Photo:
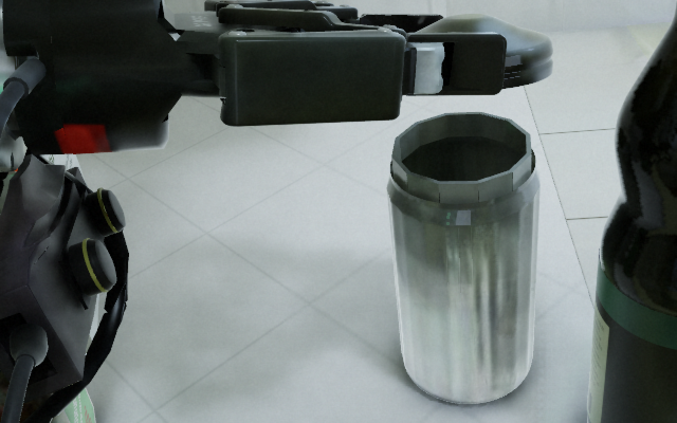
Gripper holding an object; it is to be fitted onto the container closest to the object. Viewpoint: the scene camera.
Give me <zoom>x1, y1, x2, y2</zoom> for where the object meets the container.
<zoom>350, 0, 620, 270</zoom>
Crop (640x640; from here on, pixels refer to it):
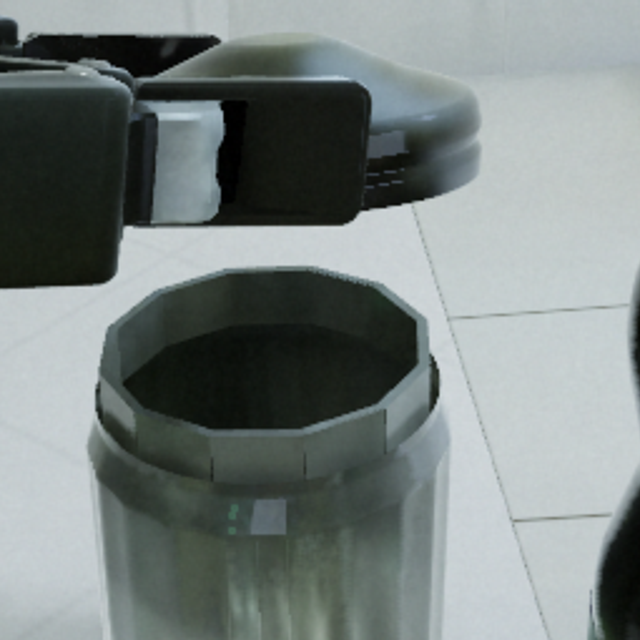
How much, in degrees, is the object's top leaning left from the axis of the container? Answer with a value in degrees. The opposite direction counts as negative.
-1
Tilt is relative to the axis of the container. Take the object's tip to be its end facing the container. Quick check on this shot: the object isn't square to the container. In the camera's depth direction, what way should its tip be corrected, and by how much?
Away from the camera, 15°
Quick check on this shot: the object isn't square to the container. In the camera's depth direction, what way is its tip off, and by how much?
Toward the camera, 15°
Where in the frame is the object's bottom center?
(277, 174)
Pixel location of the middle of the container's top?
(262, 343)
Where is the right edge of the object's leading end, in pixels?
(480, 166)
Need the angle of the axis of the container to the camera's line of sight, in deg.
58
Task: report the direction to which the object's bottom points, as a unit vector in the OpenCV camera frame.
[0.07, 0.93, 0.36]
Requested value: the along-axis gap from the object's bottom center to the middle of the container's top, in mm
35.0
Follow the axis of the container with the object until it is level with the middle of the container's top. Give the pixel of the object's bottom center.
(280, 346)
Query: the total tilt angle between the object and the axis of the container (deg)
15
